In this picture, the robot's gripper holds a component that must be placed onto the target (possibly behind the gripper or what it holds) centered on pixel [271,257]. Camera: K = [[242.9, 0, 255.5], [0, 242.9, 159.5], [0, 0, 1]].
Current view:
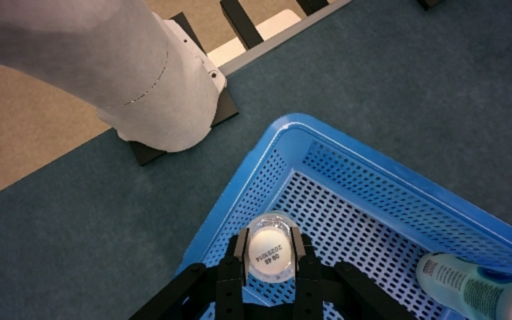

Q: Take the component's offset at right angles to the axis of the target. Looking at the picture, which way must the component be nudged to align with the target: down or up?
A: Down
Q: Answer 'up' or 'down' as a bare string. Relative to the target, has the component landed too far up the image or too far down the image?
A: up
